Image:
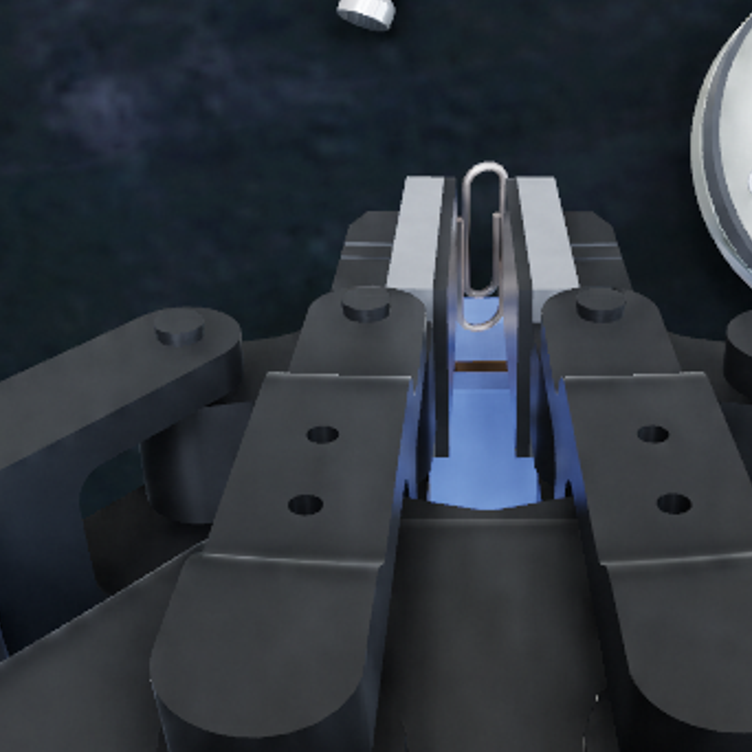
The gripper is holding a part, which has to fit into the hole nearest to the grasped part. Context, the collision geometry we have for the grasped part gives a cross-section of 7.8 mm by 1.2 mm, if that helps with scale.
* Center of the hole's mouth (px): (483, 366)
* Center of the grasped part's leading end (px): (480, 330)
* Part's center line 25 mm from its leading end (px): (481, 184)
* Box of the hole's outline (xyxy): [451, 360, 516, 371]
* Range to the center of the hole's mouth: 17.7 cm
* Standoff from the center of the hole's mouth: 8 mm
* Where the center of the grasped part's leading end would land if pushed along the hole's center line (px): (480, 377)
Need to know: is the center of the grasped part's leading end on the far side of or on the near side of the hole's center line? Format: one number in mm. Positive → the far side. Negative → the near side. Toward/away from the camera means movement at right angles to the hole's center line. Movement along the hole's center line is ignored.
-3
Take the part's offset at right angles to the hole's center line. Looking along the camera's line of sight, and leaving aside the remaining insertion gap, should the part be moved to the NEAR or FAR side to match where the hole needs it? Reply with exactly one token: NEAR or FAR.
FAR
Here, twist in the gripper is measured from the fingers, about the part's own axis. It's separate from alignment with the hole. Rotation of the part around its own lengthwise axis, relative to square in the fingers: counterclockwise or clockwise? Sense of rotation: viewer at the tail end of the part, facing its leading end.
Counterclockwise
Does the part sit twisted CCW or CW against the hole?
It sits twisted 20° CCW.
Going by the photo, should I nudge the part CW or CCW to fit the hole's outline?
Nudge it 20° CW.
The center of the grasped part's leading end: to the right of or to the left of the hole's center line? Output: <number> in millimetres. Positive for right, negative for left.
0
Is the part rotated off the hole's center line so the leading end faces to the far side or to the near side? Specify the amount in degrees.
Far side, 10°
